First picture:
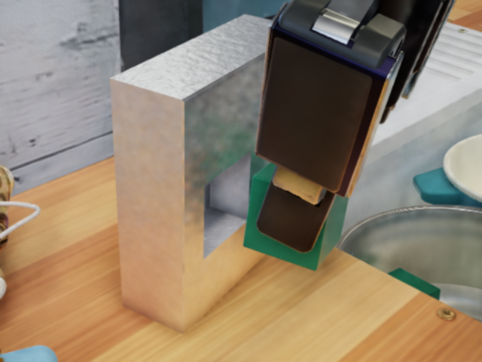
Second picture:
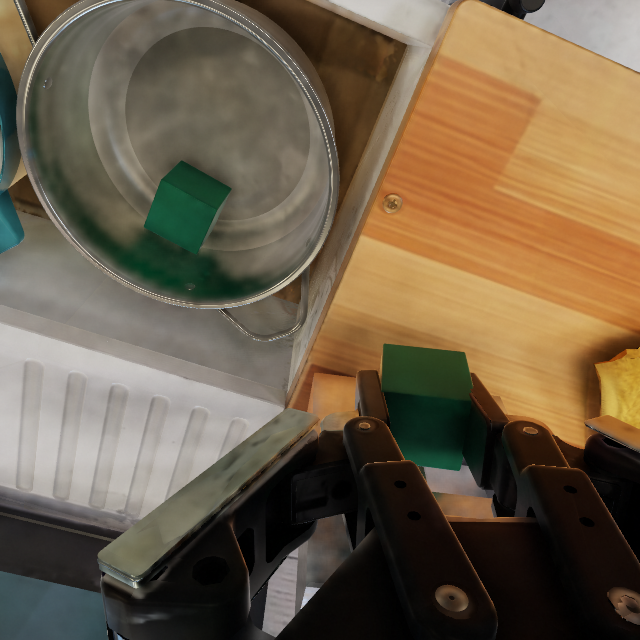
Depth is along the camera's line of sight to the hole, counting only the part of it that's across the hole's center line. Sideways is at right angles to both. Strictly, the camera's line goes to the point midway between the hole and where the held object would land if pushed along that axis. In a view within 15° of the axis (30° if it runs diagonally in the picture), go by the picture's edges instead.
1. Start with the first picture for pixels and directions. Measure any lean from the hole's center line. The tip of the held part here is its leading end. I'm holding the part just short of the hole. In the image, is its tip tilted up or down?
Down

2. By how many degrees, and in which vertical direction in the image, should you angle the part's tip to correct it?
2° up

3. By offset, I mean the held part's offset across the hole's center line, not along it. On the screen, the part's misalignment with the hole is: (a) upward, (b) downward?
(a) upward

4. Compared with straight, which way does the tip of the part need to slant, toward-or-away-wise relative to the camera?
Away from the camera

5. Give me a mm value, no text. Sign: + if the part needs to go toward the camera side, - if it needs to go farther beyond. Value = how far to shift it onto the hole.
17.6
